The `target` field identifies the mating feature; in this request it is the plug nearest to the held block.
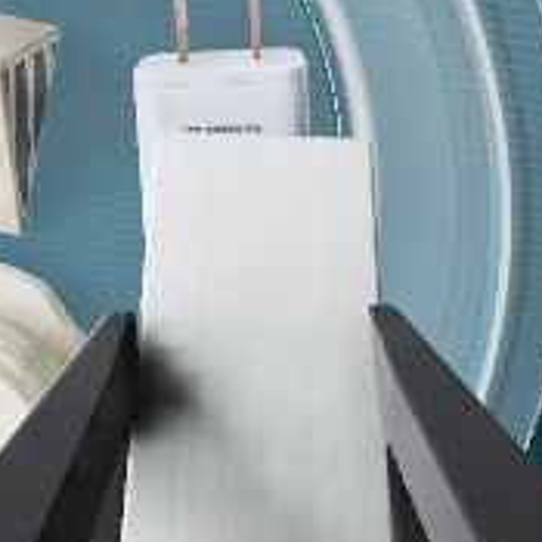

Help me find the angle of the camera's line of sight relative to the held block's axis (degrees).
28
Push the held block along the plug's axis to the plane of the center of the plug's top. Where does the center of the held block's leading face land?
[252, 208]
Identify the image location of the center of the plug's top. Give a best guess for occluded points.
[225, 196]
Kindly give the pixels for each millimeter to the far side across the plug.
5.8
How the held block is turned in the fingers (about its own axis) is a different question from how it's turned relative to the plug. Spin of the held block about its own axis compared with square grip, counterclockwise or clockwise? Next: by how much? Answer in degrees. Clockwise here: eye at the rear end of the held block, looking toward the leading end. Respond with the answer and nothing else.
5° clockwise
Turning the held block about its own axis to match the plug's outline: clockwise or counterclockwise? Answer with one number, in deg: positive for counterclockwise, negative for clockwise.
5
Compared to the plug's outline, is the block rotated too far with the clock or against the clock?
with
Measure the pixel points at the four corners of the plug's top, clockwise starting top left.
[138, 72], [298, 64], [309, 316], [156, 321]
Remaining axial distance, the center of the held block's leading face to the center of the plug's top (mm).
28.8 mm
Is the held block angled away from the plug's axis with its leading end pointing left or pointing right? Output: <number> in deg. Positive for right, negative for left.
0
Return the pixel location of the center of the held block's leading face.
[255, 280]
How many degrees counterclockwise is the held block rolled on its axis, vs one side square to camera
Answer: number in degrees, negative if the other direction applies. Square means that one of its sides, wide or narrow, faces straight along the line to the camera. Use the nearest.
-5
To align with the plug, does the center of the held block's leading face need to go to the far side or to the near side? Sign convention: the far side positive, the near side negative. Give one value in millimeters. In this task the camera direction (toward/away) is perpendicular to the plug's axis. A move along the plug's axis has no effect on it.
-2.0
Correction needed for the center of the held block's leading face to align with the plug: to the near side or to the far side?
near side
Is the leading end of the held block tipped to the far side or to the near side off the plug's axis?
near side
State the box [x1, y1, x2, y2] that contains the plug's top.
[138, 64, 309, 321]
